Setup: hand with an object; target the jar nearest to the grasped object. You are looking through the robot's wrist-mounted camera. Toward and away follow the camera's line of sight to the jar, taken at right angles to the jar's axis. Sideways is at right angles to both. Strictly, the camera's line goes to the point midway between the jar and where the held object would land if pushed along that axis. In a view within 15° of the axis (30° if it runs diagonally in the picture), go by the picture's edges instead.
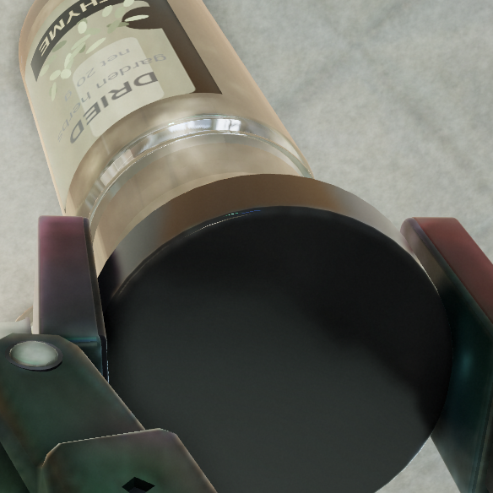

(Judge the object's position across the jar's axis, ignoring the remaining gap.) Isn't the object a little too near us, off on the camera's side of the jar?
Yes

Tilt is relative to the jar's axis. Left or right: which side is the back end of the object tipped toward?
Left

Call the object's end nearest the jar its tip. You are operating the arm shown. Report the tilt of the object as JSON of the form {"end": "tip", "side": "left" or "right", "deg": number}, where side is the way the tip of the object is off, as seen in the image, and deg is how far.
{"end": "tip", "side": "right", "deg": 3}

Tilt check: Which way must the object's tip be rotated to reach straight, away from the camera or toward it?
The tip must be rotated 11° toward the camera.
